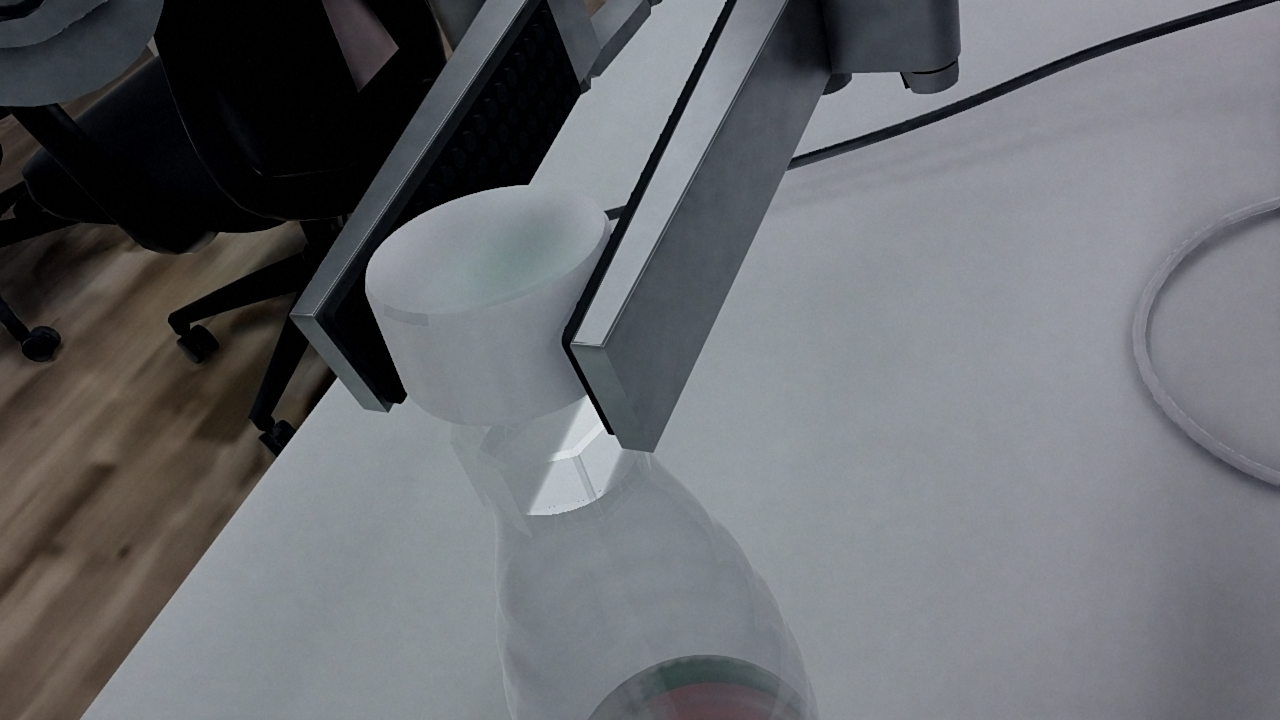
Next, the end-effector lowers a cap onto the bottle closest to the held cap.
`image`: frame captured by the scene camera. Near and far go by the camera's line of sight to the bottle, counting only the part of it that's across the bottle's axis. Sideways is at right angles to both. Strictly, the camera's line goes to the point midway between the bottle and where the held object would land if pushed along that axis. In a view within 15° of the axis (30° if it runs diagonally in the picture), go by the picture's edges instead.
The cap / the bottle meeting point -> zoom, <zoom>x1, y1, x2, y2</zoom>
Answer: <zoom>330, 160, 730, 560</zoom>
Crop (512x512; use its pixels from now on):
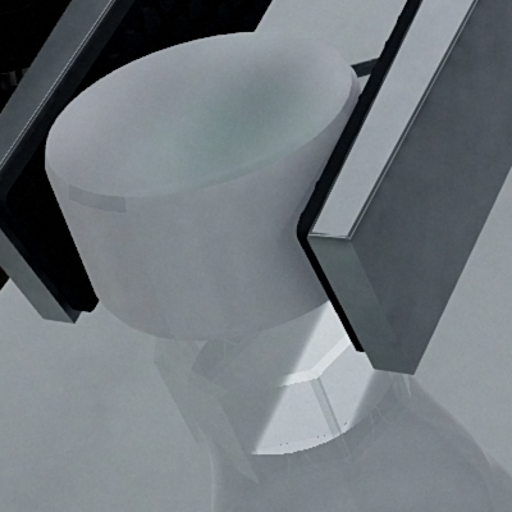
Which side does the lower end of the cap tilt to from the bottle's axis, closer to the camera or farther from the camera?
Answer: Closer
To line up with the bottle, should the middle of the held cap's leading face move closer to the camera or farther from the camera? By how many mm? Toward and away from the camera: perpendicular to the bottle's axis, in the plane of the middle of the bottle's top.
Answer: Closer, 2 mm
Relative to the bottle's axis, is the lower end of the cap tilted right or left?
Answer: Left
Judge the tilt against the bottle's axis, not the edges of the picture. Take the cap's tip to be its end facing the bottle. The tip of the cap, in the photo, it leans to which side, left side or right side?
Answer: left
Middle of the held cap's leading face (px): (244, 249)
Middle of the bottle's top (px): (267, 301)
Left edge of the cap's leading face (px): (101, 299)
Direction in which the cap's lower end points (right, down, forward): [0.19, 0.79, 0.58]
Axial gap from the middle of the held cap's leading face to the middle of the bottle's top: 6 mm
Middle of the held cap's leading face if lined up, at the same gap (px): (250, 261)
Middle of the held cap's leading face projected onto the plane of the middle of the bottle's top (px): (261, 289)
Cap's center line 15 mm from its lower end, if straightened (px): (199, 147)
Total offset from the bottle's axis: 2 mm
